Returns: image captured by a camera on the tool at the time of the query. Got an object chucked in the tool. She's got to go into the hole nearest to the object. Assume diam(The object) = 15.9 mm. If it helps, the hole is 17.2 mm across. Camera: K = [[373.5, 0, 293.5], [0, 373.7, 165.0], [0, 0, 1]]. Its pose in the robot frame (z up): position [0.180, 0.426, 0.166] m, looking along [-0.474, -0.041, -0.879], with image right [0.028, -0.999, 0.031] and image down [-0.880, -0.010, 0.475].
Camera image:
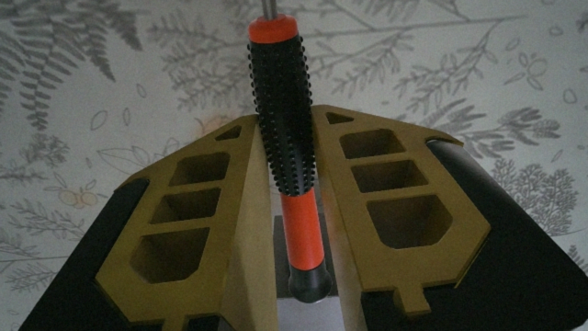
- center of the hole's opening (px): [306, 264]
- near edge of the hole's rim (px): [309, 284]
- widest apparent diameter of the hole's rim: 45 px
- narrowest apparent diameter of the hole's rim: 39 px
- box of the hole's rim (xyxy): [284, 245, 329, 284]
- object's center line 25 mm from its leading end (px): [303, 239]
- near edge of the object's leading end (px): [313, 305]
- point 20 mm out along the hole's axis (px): [301, 232]
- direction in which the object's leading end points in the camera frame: [0.11, 0.79, 0.60]
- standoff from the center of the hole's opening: 1 mm
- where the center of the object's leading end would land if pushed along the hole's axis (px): [310, 286]
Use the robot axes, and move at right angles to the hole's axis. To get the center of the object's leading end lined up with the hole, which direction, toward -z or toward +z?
-z
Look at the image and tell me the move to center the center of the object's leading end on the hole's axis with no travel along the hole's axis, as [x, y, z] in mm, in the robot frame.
[2.2, 1.1, -9.2]
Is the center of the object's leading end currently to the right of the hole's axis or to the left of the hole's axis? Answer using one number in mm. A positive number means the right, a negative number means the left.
0
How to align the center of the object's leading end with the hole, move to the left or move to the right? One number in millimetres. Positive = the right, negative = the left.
0
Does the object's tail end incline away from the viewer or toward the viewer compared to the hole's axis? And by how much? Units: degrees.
6 deg away
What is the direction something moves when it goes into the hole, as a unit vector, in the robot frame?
[-0.96, -0.15, -0.24]
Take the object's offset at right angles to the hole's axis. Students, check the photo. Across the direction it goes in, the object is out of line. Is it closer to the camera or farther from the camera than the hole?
Closer
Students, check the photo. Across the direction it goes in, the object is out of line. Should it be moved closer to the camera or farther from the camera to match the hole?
Farther
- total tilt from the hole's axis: 6 deg
